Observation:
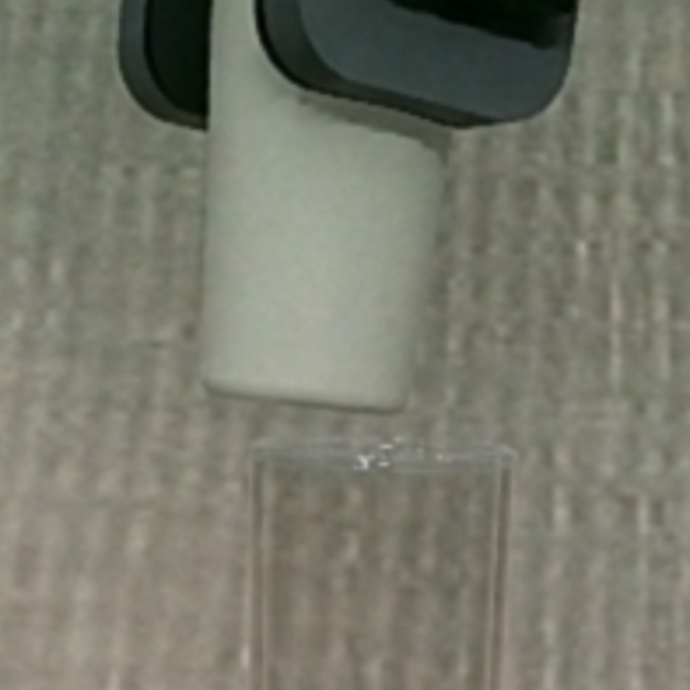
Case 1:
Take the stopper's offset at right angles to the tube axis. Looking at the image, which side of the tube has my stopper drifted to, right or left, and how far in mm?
Left, 6.2 mm
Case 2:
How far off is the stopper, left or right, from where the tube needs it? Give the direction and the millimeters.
6.2 mm left
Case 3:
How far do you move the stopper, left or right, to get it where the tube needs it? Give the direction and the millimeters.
6.2 mm right
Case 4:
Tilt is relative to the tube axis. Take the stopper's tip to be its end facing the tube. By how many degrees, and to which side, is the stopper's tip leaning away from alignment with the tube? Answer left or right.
5 degrees, left
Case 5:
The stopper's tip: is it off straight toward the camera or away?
Toward, by 4°.
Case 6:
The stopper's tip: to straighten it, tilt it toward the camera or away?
Away, by 4°.
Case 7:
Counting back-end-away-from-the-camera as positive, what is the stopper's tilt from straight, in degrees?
4 degrees
